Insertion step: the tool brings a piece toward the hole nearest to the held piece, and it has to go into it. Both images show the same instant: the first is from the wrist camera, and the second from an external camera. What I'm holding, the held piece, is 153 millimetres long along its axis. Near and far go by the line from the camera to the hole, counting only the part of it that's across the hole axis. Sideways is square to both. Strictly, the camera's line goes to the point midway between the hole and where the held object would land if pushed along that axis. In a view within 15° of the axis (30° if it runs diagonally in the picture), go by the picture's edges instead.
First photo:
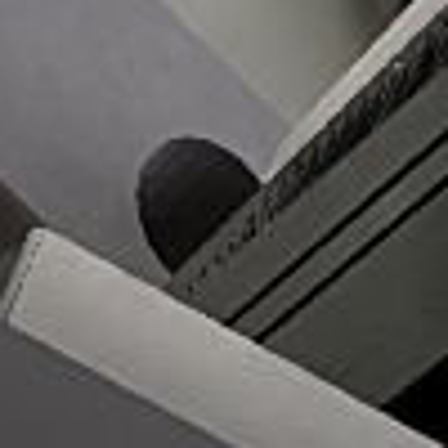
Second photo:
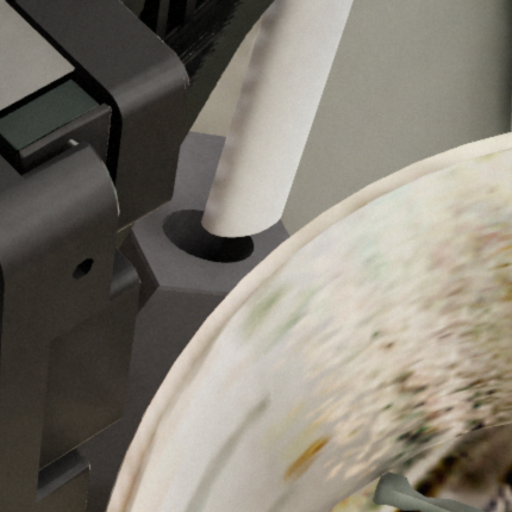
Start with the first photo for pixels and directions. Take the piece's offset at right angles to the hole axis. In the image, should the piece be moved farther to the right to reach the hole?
No

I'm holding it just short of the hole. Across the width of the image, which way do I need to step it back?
To the left.

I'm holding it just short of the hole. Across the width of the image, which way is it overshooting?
To the right.

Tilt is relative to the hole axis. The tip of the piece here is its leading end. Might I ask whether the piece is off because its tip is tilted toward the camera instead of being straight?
No
